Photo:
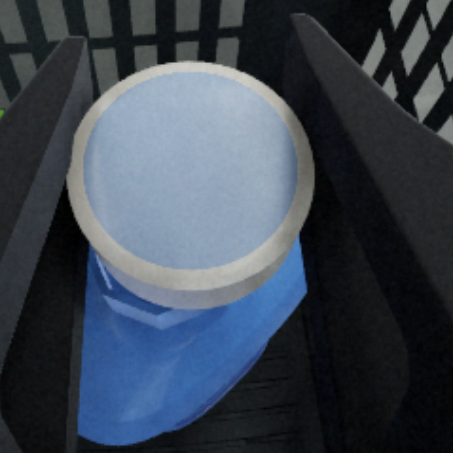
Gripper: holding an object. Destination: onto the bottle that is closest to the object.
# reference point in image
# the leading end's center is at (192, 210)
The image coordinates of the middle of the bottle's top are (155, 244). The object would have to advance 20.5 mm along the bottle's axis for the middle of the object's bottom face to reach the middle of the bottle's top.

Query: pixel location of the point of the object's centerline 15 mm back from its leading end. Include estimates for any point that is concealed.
(190, 182)
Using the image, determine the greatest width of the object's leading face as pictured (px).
210 px
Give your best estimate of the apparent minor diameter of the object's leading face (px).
193 px
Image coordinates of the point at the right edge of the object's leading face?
(297, 209)
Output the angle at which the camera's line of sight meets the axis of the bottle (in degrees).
14 degrees
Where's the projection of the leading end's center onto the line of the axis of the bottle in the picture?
(147, 212)
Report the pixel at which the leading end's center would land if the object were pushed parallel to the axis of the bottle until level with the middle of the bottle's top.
(194, 242)
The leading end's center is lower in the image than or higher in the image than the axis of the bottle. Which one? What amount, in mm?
higher, 0.5 mm
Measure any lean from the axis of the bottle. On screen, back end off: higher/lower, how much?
Lower, 2°
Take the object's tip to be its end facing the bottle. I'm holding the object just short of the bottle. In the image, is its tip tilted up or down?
Up
